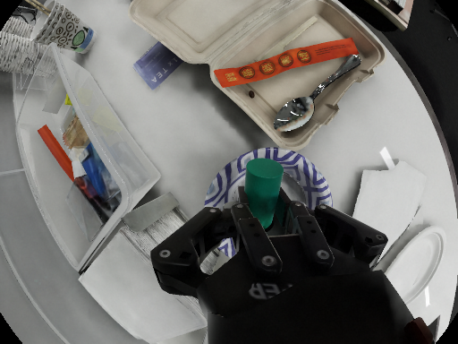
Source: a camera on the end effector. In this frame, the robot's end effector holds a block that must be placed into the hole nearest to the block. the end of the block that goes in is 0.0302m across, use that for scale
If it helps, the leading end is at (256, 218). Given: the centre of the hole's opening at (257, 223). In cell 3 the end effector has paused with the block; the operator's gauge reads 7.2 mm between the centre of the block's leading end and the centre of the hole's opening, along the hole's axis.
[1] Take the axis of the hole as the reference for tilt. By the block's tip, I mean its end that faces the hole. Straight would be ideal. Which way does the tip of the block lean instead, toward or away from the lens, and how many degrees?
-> Away from the lens, 10°
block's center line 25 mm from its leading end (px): (260, 199)
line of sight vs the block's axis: 43 degrees
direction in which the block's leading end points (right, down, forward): [-0.03, 0.84, 0.55]
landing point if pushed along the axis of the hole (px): (258, 224)
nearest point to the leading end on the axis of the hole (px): (256, 218)
